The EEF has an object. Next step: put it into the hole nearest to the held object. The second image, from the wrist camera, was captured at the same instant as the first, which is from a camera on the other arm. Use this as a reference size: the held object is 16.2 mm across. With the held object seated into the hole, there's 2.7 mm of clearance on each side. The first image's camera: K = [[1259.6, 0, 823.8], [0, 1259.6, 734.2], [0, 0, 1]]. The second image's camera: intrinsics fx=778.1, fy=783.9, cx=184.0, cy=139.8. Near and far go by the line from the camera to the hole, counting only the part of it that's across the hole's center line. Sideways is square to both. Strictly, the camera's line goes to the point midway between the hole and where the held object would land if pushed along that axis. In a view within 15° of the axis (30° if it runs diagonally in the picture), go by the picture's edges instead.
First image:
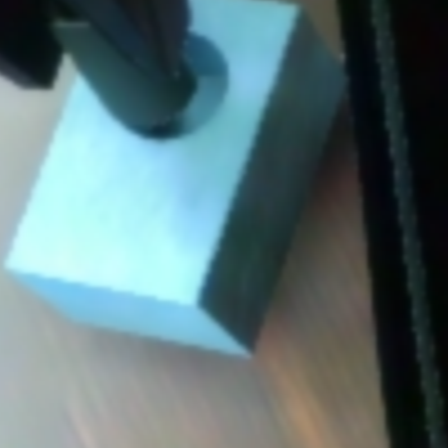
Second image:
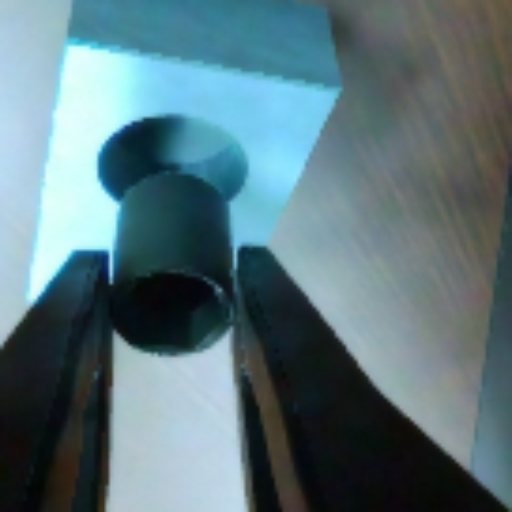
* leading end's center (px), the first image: [153, 94]
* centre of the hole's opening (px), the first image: [169, 85]
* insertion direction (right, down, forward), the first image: [0.07, 0.18, 0.98]
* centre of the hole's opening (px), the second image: [172, 170]
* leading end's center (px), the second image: [174, 216]
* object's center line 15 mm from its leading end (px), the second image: [172, 290]
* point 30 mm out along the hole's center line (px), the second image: [167, 364]
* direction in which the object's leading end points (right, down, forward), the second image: [0.00, -0.54, 0.84]
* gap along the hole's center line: 4 mm
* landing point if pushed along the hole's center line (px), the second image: [174, 194]
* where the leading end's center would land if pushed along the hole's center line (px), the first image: [167, 111]

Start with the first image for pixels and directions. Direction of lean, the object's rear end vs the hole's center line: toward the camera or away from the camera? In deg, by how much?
away, 9 degrees

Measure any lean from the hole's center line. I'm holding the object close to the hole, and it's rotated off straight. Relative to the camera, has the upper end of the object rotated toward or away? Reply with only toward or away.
away

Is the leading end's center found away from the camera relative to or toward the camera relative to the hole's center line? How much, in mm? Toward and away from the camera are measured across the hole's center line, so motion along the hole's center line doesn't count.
toward, 4 mm

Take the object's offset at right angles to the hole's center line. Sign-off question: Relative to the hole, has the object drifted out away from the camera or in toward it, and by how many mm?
In toward the camera, 4 mm

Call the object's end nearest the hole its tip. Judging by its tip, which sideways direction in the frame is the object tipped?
Left

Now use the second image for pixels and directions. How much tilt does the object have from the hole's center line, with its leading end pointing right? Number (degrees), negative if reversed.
0
